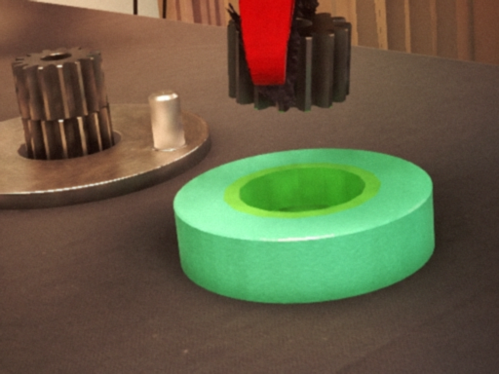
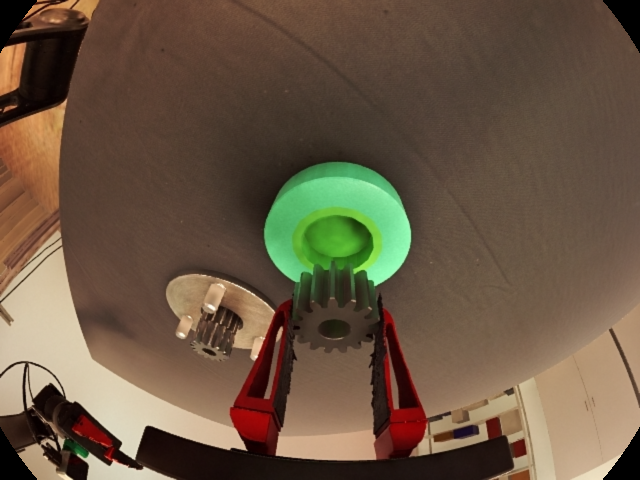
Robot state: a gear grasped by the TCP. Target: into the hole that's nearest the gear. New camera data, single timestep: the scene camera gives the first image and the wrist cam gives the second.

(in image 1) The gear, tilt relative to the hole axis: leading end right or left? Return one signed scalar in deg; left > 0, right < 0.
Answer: 5
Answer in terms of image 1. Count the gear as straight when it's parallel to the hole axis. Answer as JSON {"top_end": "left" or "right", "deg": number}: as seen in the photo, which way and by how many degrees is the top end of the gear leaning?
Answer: {"top_end": "right", "deg": 5}
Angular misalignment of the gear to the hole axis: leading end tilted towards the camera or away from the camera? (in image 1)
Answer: Away
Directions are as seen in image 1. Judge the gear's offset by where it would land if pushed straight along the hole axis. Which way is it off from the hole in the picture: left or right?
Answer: Left
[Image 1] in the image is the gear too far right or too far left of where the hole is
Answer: too far left
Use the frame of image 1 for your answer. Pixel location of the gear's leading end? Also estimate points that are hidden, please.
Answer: [288, 93]
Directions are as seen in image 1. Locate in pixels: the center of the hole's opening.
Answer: [301, 188]
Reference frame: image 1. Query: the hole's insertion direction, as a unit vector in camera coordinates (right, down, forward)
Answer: [0.09, 0.94, 0.34]
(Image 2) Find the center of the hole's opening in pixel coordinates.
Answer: [337, 246]
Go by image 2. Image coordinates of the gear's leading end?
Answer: [334, 291]
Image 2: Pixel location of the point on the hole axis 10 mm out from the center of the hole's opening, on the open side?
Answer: [336, 256]
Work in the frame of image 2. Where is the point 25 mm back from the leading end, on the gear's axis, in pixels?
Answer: [334, 329]
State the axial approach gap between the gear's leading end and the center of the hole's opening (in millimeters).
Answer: 35.7 mm
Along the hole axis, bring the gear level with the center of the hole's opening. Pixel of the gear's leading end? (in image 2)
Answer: [337, 248]
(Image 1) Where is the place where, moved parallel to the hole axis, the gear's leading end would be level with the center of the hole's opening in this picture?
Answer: [296, 188]
